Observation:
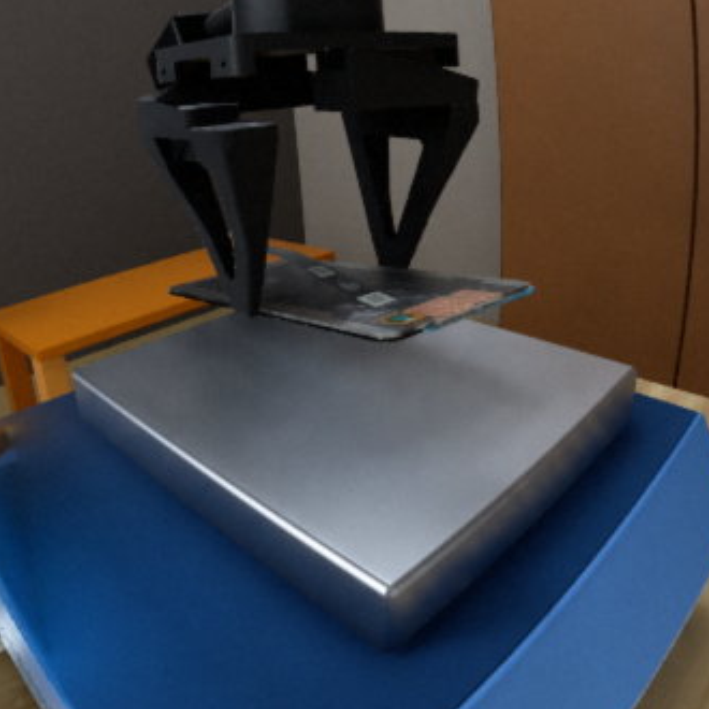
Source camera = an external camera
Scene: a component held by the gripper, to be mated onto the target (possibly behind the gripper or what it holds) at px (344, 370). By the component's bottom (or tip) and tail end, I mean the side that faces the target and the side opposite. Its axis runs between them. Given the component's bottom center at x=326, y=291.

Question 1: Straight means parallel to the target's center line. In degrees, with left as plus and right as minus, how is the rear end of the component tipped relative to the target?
+4°

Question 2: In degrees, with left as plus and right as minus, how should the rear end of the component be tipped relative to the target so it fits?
-4°

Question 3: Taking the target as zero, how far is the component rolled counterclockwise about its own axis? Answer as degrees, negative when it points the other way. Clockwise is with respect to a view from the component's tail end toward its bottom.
-5

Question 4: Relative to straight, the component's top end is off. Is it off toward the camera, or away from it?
away

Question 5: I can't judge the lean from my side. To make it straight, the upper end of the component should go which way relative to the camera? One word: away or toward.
toward

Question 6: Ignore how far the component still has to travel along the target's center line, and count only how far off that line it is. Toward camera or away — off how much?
25 mm away from the camera.

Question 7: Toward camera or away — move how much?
25 mm toward the camera.

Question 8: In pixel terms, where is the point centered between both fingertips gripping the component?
x=324, y=291

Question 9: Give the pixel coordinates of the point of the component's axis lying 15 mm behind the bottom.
x=321, y=254

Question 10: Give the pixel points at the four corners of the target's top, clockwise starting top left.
x=64, y=365, x=322, y=278, x=652, y=369, x=388, y=592

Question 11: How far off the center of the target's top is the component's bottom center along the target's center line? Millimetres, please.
24 mm

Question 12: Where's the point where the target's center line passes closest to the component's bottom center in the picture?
x=341, y=311

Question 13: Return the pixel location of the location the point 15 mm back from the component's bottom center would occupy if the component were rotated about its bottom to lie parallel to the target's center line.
x=324, y=255

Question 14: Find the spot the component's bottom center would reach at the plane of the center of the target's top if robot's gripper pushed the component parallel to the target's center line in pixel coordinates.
x=329, y=345

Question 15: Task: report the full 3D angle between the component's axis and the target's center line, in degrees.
7
